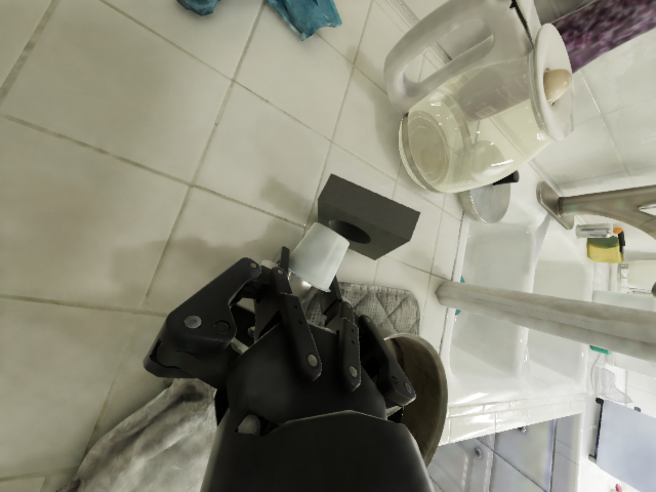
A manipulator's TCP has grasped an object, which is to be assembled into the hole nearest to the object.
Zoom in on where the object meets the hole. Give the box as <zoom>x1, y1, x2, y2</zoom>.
<zoom>270, 170, 410, 310</zoom>
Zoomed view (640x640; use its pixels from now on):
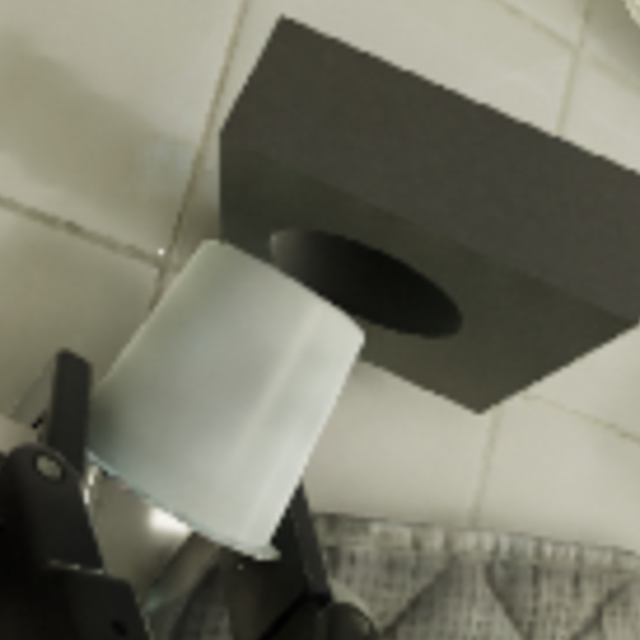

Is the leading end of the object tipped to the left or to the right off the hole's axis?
Right

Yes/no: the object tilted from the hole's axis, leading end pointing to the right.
Yes

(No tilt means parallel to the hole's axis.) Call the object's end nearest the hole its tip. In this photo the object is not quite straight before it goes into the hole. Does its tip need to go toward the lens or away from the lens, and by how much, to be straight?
Away from the lens, 11°

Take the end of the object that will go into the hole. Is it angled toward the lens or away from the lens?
Toward the lens

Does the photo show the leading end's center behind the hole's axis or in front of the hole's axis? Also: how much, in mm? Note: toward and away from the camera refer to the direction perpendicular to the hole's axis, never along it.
Can't tell exactly from this view: probably between 7.0 mm in front and 4.0 mm behind. A closer look or another angle would help.

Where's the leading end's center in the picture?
[286, 287]

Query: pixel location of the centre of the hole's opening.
[363, 286]

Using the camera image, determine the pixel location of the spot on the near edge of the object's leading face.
[285, 273]

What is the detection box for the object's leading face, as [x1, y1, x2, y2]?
[206, 236, 366, 335]

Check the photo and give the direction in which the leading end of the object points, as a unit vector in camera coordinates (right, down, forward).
[0.51, -0.86, 0.04]

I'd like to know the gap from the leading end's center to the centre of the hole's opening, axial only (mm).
7.2 mm

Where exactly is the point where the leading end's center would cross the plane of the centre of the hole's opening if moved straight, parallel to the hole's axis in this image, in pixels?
[301, 255]
